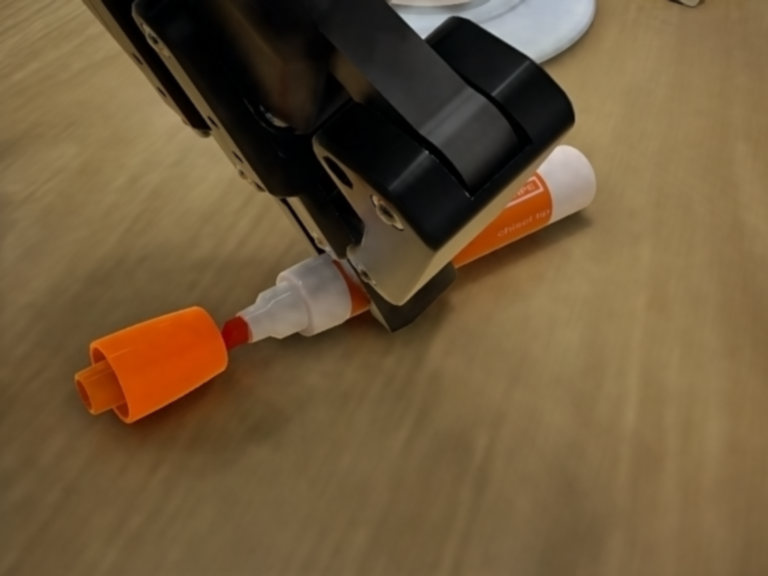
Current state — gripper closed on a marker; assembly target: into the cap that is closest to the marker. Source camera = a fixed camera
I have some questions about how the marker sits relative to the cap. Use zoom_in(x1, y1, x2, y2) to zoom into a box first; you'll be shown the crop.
zoom_in(160, 250, 340, 430)
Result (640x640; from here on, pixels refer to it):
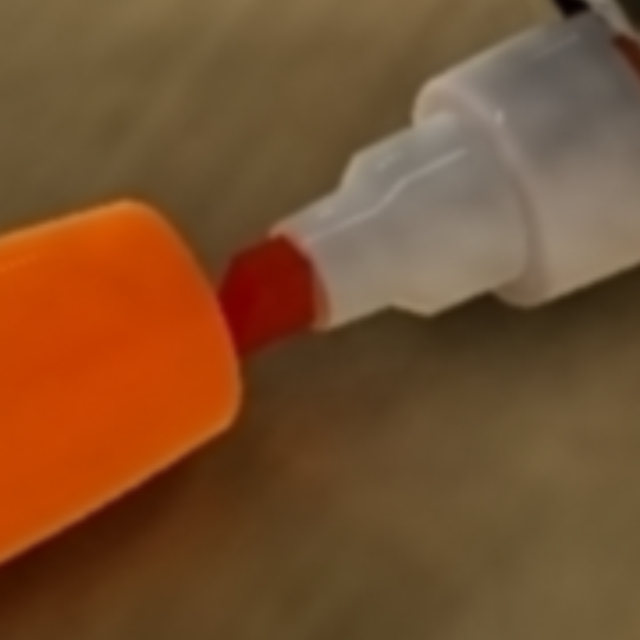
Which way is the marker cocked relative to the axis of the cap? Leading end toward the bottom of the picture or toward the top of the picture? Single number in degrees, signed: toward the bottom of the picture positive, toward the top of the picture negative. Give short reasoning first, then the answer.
Leading end at (215, 328)
20 mm back along its center line: (487, 202)
If it were straight, that would be at (487, 204)
The difference has a component of 2.2 px toward the top of the picture
At about 15.52 px/mm, that's 2.2 / 15.52 = 0.1 mm
Its rear end leans asin(0.1 / 20) = 0° that way
=> 0
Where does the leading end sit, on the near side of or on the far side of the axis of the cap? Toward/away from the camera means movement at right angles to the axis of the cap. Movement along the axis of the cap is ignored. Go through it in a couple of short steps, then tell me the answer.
Leading end at (215, 328), cap at (178, 313)
Gap along the axis ≈ 2.6 mm
Pushed straight in, it lands at (178, 345)
Its miss has a component of 13.1 px to the far side
Scale that way ≈ 5.28 px/mm
Offset = 13.1 / 5.28 = 2.5 mm
=> far side
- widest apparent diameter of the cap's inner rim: 212 px
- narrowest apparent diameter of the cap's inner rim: 69 px
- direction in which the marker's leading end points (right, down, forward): [-0.79, 0.38, -0.48]
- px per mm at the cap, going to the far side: 5.3
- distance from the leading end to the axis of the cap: 3.1 mm
